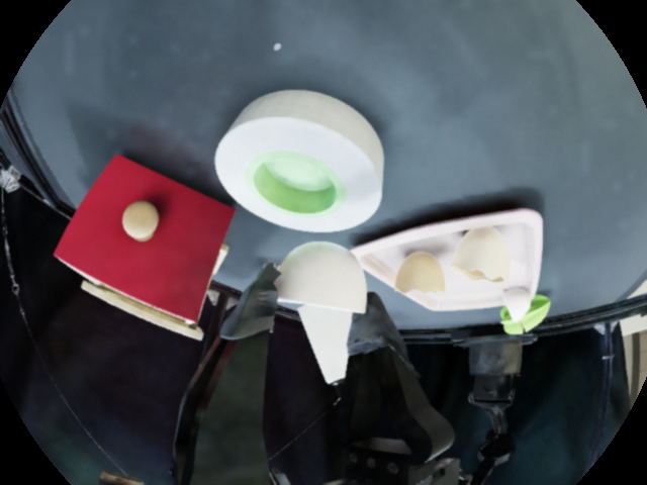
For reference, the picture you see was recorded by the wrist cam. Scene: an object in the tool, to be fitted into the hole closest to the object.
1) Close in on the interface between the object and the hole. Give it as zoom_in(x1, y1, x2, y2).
zoom_in(190, 110, 450, 370)
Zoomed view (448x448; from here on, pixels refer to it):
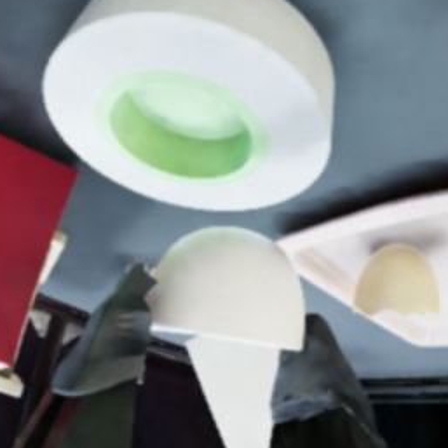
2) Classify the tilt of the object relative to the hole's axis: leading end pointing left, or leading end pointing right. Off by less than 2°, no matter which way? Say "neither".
Left
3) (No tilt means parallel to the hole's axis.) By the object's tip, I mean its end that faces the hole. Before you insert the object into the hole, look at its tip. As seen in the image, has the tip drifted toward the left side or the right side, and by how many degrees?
The left side, 2.9 degrees
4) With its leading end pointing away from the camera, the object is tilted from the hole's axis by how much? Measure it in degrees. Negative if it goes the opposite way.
-9.8
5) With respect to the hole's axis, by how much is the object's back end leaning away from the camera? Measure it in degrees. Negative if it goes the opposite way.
9.8
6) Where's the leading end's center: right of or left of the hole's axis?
Right
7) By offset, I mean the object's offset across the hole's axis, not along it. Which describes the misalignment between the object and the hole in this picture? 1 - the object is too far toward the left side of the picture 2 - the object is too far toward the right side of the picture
2
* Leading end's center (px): (237, 232)
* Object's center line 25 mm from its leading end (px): (220, 332)
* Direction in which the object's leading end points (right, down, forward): [0.17, -0.95, 0.27]
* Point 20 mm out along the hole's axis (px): (159, 198)
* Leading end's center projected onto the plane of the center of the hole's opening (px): (253, 155)
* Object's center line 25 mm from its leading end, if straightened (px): (217, 329)
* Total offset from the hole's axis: 21 mm
